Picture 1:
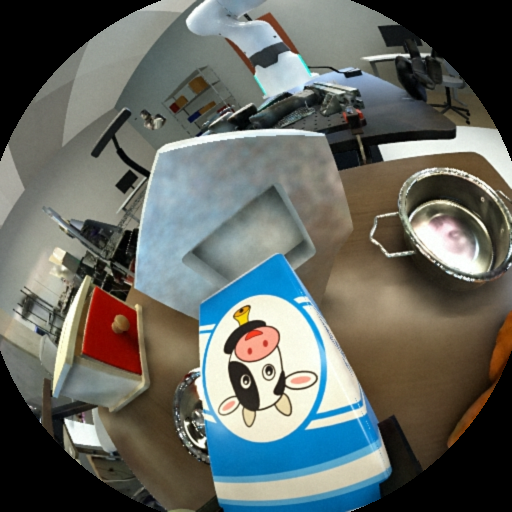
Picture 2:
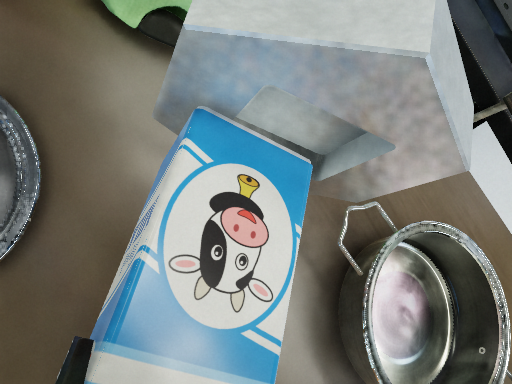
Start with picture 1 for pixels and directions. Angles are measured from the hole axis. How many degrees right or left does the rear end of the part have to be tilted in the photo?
5° right.
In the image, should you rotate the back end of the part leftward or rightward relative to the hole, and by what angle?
Rightward, 5°
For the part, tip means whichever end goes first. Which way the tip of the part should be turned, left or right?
It should be turned to the left.
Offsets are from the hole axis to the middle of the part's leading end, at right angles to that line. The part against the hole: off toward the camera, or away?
away
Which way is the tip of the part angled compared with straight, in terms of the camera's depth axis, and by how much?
Away from the camera, 9°
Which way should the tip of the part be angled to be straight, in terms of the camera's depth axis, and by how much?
Toward the camera, 9°
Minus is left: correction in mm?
7 mm
